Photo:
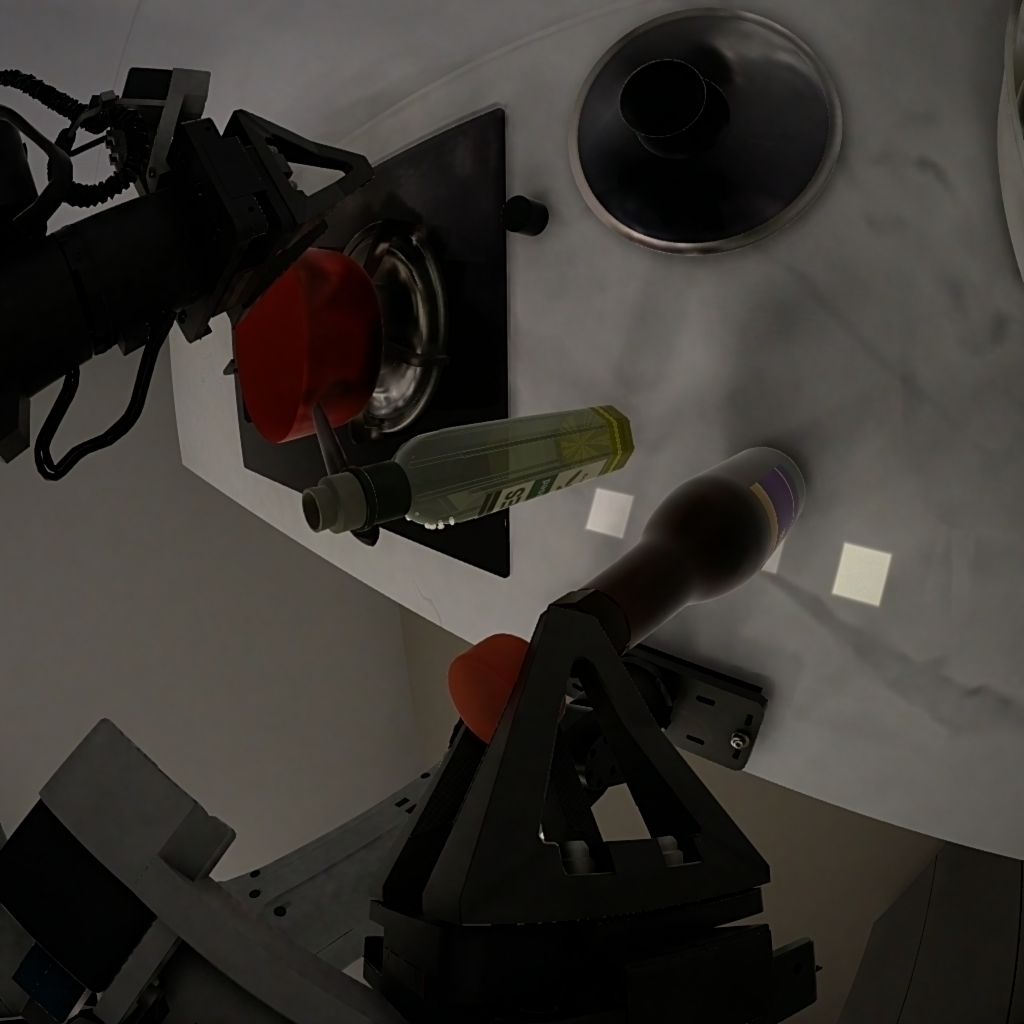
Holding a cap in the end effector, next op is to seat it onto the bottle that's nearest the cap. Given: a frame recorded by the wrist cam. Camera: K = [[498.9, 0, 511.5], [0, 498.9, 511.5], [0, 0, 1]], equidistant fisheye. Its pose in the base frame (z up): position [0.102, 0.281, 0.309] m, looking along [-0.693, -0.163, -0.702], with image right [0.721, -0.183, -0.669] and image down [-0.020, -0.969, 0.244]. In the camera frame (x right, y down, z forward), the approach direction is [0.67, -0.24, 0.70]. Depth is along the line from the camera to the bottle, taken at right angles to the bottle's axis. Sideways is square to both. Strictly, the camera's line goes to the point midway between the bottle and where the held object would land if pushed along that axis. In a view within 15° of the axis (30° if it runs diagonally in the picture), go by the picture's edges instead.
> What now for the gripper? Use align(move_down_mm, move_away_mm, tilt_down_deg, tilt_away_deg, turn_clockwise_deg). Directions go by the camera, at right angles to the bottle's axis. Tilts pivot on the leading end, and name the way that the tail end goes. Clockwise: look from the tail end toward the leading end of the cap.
align(-0.5, -6.7, -2, -1, 0)

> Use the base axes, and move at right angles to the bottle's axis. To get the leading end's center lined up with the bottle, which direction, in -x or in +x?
+x

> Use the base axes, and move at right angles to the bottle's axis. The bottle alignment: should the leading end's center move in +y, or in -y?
+y

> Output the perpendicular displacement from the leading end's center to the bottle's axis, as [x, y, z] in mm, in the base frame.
[5.1, 4.4, 0.0]

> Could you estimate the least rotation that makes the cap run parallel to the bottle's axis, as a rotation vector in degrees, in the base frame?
[-2, -1, 0]

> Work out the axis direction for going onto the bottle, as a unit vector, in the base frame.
[0.00, 0.00, -1.00]
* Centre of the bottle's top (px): [573, 641]
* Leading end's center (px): [522, 680]
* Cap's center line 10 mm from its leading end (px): [497, 699]
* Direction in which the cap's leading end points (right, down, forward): [0.66, -0.28, 0.70]
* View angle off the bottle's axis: 46 degrees
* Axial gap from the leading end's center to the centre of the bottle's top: 17.2 mm
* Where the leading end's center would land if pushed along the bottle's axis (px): [561, 652]
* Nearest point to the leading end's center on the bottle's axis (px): [533, 670]
